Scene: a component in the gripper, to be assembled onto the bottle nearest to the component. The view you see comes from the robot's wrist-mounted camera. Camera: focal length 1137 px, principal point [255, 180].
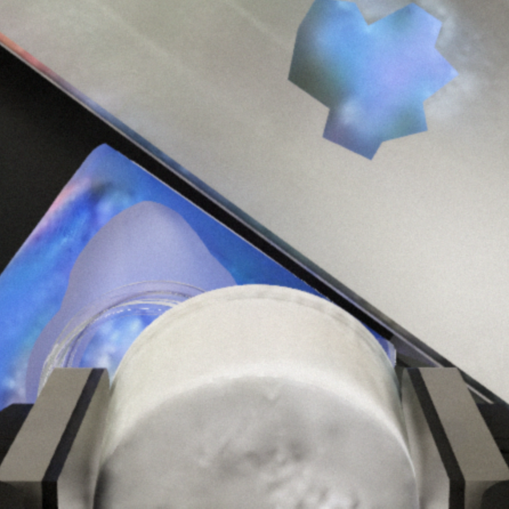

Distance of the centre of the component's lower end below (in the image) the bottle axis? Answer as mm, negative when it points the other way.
0

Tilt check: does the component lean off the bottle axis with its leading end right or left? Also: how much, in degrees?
0.5 degrees left

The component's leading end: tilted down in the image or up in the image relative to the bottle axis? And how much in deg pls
24.0 degrees up

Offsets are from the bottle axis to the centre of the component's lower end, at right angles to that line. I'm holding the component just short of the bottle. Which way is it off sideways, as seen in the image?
Right.

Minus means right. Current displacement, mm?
-17 mm
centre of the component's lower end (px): [255, 420]
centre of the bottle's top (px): [145, 410]
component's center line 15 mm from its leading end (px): [256, 481]
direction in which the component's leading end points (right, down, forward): [-0.01, -0.31, 0.95]

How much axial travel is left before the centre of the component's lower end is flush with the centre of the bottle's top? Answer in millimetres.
Can't tell exactly from nearly end-on: roughly 14 to 33 mm. A look from the side would help.
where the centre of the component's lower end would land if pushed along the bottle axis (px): [255, 407]
